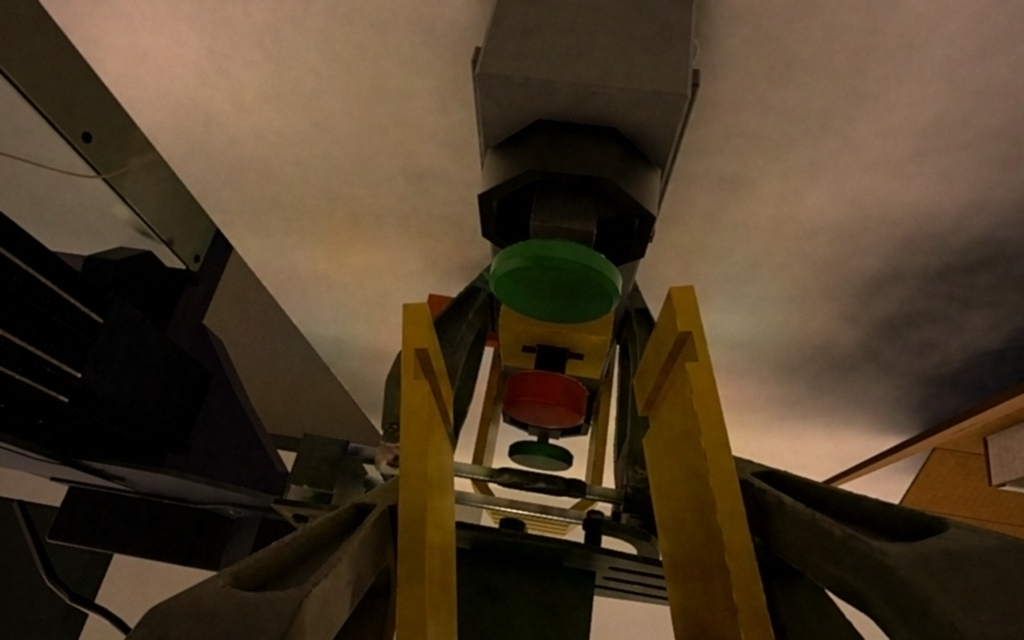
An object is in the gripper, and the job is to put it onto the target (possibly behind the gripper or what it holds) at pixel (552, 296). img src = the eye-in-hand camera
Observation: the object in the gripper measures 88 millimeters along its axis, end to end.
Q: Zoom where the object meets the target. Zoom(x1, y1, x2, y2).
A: zoom(320, 120, 840, 640)
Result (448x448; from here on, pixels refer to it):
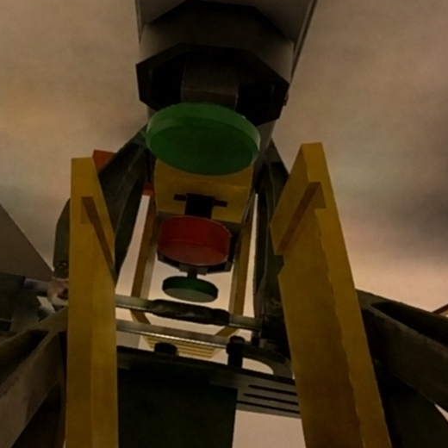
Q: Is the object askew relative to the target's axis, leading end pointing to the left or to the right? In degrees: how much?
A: left, 13 degrees
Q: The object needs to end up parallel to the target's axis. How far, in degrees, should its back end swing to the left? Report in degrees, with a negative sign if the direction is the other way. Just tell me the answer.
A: 13
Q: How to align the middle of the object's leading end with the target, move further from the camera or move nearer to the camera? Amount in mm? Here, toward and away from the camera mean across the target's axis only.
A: nearer, 1.7 mm
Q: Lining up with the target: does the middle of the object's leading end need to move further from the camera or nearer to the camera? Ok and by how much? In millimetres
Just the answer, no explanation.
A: nearer, 1.7 mm
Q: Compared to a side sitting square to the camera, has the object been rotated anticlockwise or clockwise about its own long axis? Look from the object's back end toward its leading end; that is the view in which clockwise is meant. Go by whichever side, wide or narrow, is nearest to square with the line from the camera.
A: clockwise
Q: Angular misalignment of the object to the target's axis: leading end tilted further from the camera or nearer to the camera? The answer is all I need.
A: further
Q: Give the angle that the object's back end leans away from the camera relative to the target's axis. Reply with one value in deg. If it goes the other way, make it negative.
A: -2
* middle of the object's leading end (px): (194, 195)
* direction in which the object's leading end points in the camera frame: [-0.06, -0.88, 0.46]
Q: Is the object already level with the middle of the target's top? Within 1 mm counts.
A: no
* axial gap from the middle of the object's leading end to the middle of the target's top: 12.5 mm
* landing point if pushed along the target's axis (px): (200, 155)
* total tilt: 13 degrees
